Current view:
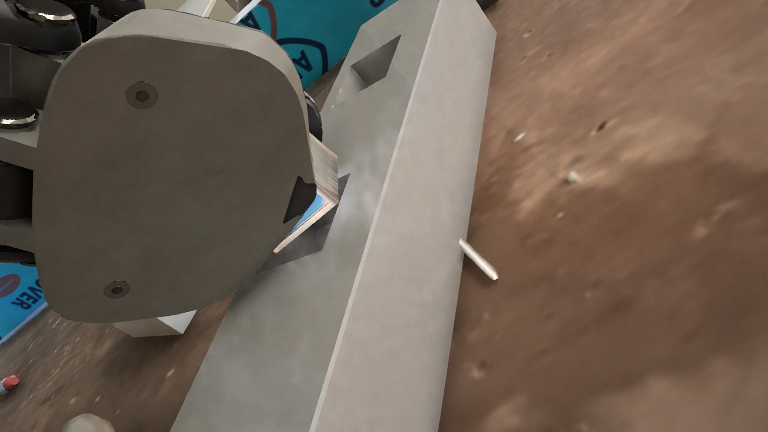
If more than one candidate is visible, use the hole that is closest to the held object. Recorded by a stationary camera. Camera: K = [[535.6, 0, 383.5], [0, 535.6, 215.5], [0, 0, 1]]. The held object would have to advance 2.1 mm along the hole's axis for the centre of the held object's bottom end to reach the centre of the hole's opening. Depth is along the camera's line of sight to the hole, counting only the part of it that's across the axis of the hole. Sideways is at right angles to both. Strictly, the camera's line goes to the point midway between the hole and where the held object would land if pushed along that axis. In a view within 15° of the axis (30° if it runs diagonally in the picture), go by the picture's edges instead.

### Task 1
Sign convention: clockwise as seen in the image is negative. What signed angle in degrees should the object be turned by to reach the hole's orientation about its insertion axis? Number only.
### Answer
-22

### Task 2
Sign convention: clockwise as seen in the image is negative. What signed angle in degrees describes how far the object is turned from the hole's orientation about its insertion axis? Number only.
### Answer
22

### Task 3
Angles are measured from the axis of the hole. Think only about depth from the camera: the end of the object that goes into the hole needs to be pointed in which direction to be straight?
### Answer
Away from the camera

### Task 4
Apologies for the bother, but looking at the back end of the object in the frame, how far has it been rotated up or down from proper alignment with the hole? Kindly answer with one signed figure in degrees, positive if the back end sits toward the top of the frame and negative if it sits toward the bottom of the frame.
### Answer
-3°

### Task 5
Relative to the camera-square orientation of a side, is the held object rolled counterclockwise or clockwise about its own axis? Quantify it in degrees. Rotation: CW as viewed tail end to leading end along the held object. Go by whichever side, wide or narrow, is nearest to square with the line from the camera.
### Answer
clockwise, 26 degrees
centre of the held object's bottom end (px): (308, 202)
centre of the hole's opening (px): (303, 222)
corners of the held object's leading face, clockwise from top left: (282, 202), (337, 156), (338, 202), (276, 253)
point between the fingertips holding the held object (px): (328, 169)
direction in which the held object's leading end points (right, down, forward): [0.66, 0.59, 0.47]
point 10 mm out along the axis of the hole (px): (273, 196)
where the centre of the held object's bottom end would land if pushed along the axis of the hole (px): (314, 208)
